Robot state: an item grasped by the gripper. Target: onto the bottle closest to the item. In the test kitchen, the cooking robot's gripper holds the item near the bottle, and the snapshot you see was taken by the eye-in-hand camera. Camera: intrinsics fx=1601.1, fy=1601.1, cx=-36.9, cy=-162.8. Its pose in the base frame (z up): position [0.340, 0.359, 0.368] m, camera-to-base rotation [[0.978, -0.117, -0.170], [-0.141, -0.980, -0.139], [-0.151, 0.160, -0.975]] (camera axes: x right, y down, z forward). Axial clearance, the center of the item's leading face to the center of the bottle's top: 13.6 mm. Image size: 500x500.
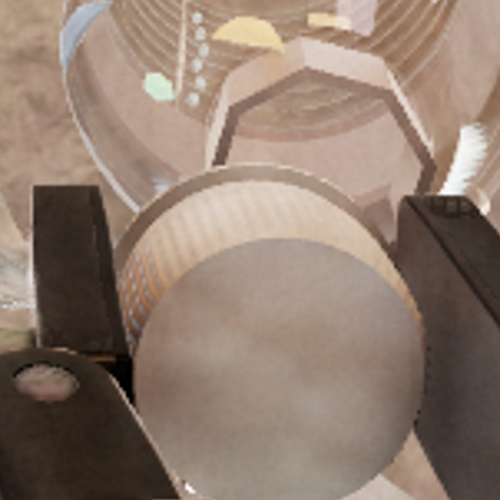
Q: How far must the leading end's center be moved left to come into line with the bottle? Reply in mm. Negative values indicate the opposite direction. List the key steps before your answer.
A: Leading end at (249, 307), bottle at (319, 175)
Gap along the axis ≈ 13.6 mm
Pushed straight on, it lands at (246, 252)
Its miss has a component of 81.4 px left
Scale that way ≈ 9.34 px/mm
Offset = 81.4 / 9.34 = 8.7 mm
=> -8.7
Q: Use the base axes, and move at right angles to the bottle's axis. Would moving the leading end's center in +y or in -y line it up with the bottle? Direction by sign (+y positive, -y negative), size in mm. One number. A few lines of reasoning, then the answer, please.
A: Move right ≈ 8.7 mm, along [1.00, -0.01, 0.00]
Move away from the camera ≈ -8.1 mm, along [-0.01, -1.00, 0.00]
y: 8.7 × -0.01 + -8.1 × -1.0 = 8.0 mm
=> +8.0
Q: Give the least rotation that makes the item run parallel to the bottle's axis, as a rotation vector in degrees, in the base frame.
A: [1, -9, 0]
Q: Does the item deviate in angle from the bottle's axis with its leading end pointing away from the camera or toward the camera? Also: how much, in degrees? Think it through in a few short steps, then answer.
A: Leading end at (249, 307)
10 mm back along its center line: (268, 350)
If it were straight, that would be at (252, 354)
The difference has a component of 2.3 px toward the camera
At about 9.9 px/mm, that's 2.3 / 9.9 = 0.2 mm
Its back end leans asin(0.2 / 10) = 1° that way, so its leading end points away from the camera
=> Away, 1°
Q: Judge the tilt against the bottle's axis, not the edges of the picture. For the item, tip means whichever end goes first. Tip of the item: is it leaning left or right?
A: Left.
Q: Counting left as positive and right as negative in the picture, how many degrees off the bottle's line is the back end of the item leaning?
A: -9°
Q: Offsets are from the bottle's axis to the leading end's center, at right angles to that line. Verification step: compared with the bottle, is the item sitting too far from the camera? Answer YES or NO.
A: YES
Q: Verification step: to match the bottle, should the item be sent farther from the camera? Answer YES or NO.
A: NO
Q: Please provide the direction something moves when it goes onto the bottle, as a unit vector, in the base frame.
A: [0.00, 0.00, -1.00]
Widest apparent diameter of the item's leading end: 303 px
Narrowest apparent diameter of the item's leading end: 286 px
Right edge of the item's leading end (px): (400, 288)
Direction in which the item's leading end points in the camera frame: [0.00, -0.12, 0.99]
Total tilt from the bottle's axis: 9°
